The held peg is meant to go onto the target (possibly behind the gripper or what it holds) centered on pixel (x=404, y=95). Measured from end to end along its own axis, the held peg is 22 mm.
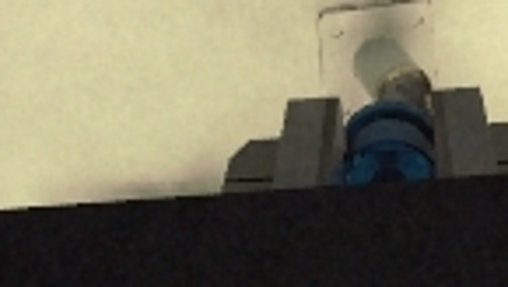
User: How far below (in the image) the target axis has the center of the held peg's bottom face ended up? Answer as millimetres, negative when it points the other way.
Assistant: 6
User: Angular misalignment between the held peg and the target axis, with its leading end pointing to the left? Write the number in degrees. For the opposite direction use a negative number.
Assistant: -13
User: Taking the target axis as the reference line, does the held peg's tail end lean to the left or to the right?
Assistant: left
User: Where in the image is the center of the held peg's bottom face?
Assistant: (390, 146)
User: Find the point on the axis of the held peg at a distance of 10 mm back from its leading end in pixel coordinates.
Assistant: (389, 174)
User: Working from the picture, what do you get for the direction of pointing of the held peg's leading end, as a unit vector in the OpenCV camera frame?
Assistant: [-0.02, -0.19, 0.98]
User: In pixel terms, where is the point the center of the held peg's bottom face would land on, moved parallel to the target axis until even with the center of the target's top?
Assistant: (385, 138)
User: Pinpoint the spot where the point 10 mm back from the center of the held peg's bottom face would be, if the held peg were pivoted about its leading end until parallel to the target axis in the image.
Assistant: (407, 172)
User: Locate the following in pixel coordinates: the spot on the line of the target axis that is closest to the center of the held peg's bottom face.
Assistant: (409, 102)
